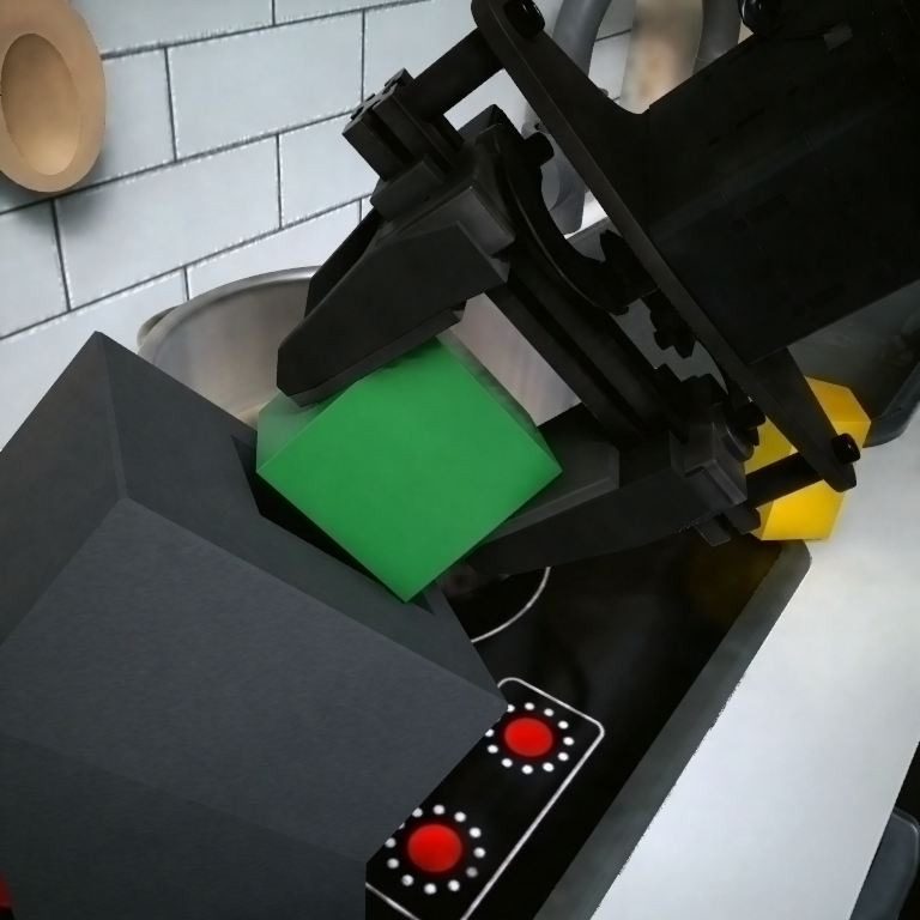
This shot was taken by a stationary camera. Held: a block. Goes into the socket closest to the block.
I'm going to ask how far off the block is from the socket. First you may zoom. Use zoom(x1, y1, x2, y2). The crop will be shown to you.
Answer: zoom(150, 290, 570, 710)
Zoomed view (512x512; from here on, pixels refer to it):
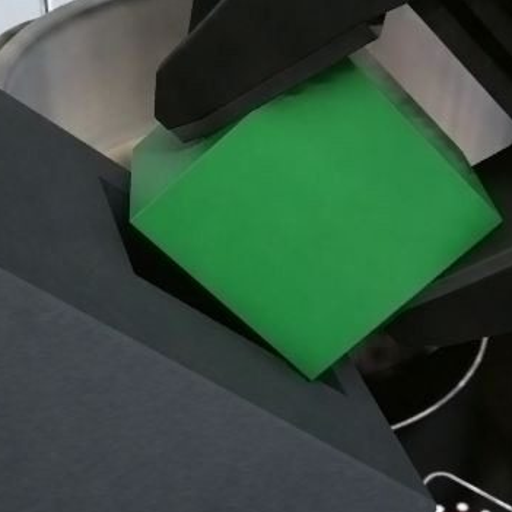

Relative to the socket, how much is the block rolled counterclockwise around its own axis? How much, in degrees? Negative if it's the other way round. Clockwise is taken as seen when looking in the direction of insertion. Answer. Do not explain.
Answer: -10

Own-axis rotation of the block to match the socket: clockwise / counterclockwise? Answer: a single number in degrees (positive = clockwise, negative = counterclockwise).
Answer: -10

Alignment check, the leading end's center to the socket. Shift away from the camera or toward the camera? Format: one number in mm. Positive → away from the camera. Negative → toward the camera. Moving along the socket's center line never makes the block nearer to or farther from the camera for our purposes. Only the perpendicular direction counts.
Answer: 4.5

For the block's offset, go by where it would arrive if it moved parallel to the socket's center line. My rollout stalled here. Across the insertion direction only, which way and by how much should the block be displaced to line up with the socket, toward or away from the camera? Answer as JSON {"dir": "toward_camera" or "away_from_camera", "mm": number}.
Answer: {"dir": "away_from_camera", "mm": 4.5}

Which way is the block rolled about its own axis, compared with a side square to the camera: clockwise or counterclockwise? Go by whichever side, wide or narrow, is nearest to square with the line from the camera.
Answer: Counterclockwise

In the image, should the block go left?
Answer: No

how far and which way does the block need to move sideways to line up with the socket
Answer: 2.6 mm right

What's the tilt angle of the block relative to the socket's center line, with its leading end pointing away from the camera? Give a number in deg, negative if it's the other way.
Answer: 2
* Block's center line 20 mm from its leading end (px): [317, 177]
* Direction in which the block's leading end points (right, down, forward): [-0.75, 0.64, 0.17]
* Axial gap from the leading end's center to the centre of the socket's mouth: 3.7 mm
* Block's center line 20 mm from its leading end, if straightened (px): [304, 163]
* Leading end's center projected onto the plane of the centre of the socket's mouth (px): [204, 281]
